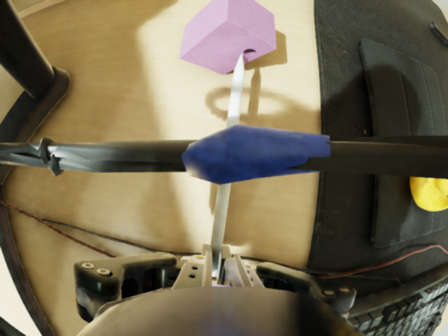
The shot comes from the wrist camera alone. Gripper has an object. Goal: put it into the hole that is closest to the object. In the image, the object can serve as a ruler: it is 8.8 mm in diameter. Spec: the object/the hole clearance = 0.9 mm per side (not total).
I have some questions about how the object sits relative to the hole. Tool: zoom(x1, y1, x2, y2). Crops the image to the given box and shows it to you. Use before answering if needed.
zoom(200, 10, 300, 110)
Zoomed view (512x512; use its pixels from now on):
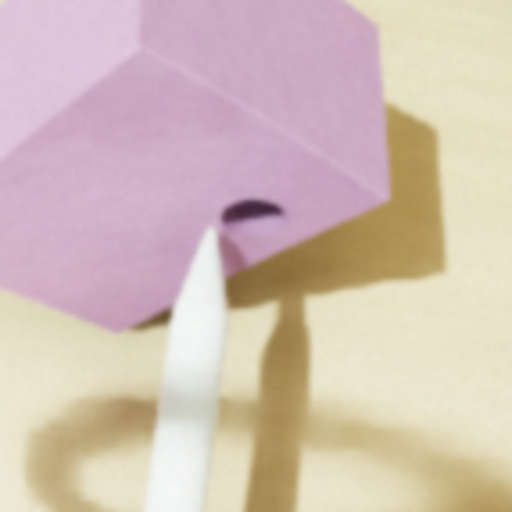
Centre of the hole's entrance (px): (254, 218)
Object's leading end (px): (212, 229)
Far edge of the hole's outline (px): (253, 236)
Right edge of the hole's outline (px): (288, 220)
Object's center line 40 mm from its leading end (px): (183, 451)
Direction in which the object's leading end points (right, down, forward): [0.13, -0.99, 0.03]
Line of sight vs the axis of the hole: 55°
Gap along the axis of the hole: 2 mm
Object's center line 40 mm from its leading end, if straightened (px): (204, 451)
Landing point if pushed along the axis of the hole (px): (212, 221)
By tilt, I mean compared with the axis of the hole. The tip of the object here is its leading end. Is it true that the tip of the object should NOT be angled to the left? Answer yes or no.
no
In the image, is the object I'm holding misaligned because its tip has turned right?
Yes
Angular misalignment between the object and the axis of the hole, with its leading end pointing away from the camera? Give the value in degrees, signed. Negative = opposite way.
-1
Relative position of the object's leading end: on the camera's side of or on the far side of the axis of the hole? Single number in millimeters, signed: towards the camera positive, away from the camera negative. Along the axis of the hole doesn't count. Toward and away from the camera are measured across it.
-1
